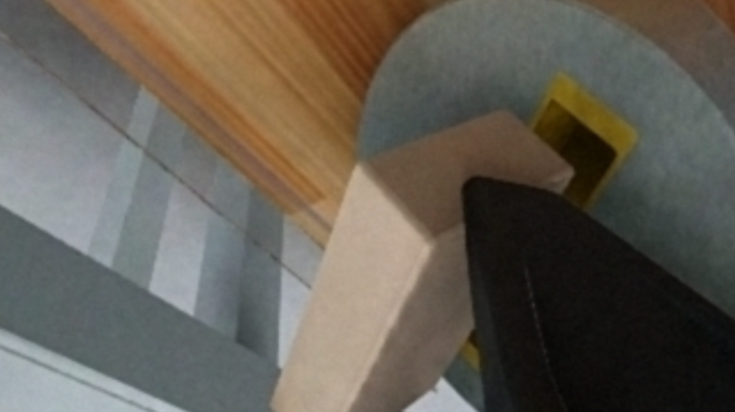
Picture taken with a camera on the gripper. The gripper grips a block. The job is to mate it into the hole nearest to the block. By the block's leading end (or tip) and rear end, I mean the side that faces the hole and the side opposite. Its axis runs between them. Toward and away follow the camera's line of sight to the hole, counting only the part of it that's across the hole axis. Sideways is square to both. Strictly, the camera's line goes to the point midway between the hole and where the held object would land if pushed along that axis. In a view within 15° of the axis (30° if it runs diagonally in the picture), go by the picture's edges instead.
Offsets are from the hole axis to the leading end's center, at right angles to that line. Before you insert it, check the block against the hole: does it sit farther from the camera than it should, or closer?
Closer
